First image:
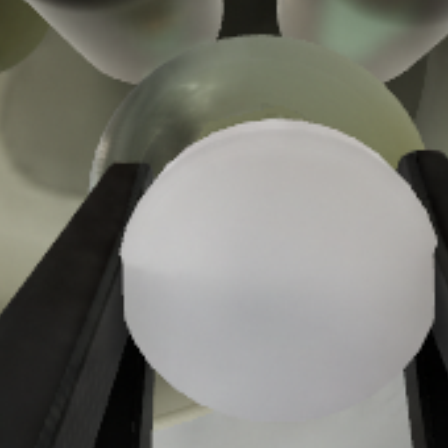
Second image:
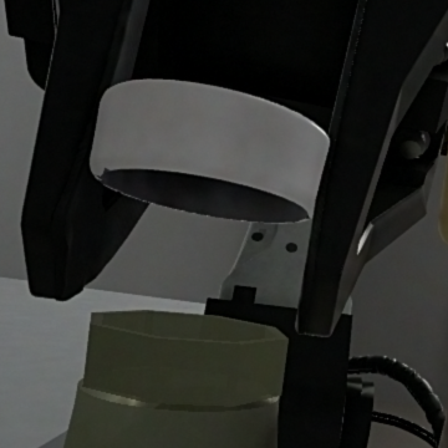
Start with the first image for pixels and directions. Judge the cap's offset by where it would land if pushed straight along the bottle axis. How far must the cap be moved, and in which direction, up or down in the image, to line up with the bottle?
6.1 mm up
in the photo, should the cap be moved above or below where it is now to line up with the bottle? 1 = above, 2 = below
1
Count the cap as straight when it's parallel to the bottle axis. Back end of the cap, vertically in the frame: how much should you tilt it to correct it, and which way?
11°, up
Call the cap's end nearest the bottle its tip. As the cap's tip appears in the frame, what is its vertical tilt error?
Tip tilted up
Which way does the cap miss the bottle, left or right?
right
